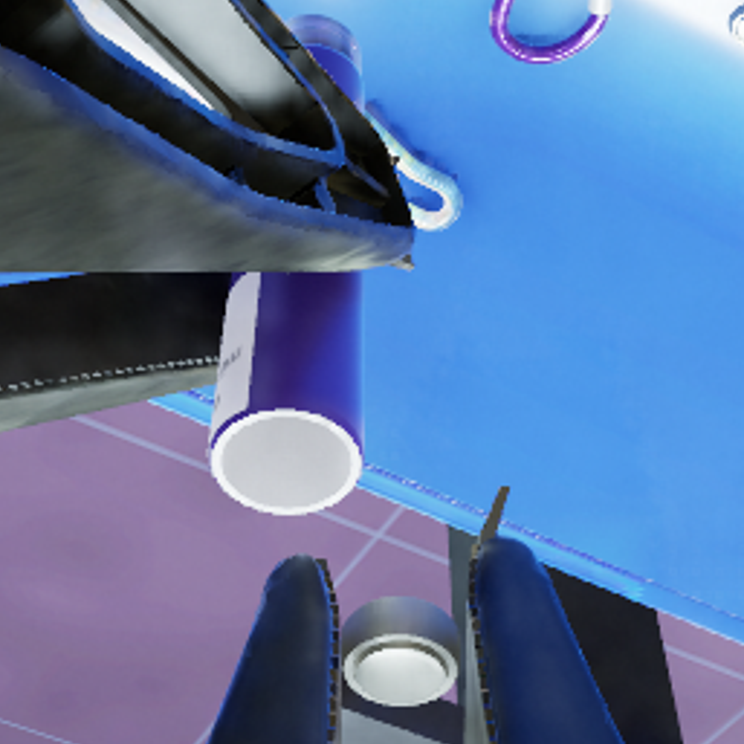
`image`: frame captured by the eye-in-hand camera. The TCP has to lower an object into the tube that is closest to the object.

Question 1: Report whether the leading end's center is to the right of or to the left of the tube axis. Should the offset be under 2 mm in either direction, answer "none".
Right
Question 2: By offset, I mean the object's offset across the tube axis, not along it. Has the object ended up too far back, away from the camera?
Yes
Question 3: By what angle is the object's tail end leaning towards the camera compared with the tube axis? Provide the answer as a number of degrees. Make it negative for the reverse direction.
1
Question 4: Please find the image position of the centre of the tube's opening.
(286, 462)
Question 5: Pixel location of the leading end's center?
(399, 632)
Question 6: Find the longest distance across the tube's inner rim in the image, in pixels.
131 px
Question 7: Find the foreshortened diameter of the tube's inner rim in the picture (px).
90 px
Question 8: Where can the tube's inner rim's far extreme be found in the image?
(286, 507)
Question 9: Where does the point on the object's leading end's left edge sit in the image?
(340, 629)
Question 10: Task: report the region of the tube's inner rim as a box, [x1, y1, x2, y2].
[221, 416, 351, 506]
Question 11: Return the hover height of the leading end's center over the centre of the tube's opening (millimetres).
12.5 mm
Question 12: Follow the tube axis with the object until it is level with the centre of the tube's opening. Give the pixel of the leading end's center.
(397, 489)
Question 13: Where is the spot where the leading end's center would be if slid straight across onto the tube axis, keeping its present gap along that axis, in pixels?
(275, 604)
